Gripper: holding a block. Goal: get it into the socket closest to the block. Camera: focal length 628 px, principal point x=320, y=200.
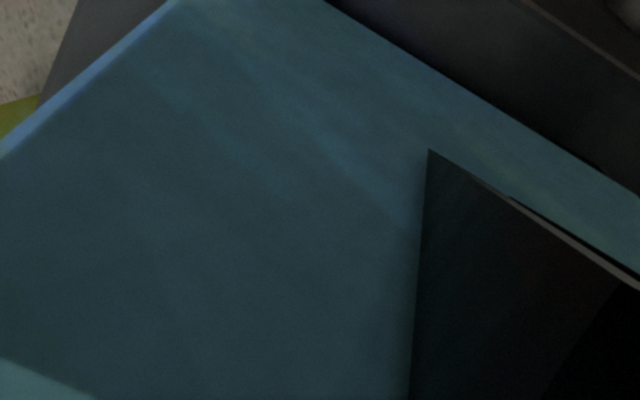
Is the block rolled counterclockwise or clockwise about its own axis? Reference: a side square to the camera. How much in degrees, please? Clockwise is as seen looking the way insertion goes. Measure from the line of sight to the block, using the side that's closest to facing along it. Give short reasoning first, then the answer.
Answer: Across its leading end, its midline runs from x=134, y=145 to x=497, y=336
Square to the camera, that would run from x=120, y=230 to x=540, y=265
So it's rolled about 27° clockwise
Final answer: clockwise, 27°

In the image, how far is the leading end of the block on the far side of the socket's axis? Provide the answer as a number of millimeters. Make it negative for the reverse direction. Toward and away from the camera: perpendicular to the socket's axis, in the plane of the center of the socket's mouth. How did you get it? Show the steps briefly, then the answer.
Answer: Leading end at x=328, y=247, socket at x=324, y=239
Gap along the axis ≈ 8.0 mm
Pushed straight in, it lands at x=325, y=214
Its miss has a component of 24.1 px to the near side
Scale that way ≈ 5.71 px/mm
Offset = 24.1 / 5.71 = 4.2 mm
Final answer: -4.2

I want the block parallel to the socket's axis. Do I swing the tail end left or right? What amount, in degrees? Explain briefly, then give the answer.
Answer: Leading end at x=328, y=247
20 mm back along its center line: x=319, y=355
If it were straight, that would be at x=339, y=360
The difference has a component of 19.1 px left
At about 9.54 px/mm, that's 19.1 / 9.54 = 2.0 mm
Its tail end leans asin(2.0 / 20) = 6° that way, so its leading end points right
Final answer: right, 6°

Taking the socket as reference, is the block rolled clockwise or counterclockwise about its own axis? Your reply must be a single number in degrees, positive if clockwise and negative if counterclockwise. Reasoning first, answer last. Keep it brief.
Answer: Across its leading end, its midline runs from x=134, y=145 to x=497, y=336
Matched to the socket, that would run from x=135, y=144 to x=496, y=337
So it's rolled about 1° counterclockwise
Final answer: -1

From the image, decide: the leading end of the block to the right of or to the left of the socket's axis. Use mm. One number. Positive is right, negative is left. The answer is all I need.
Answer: 0.5

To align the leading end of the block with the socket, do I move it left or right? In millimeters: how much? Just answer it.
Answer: left, 0.5 mm

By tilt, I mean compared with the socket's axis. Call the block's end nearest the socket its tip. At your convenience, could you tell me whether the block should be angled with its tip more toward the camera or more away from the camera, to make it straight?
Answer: Toward

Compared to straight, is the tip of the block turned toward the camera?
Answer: No

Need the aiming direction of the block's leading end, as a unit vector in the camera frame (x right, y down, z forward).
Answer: [0.06, -0.50, 0.86]

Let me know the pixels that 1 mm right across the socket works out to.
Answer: 6.8

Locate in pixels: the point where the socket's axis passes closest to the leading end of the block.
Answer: x=326, y=273
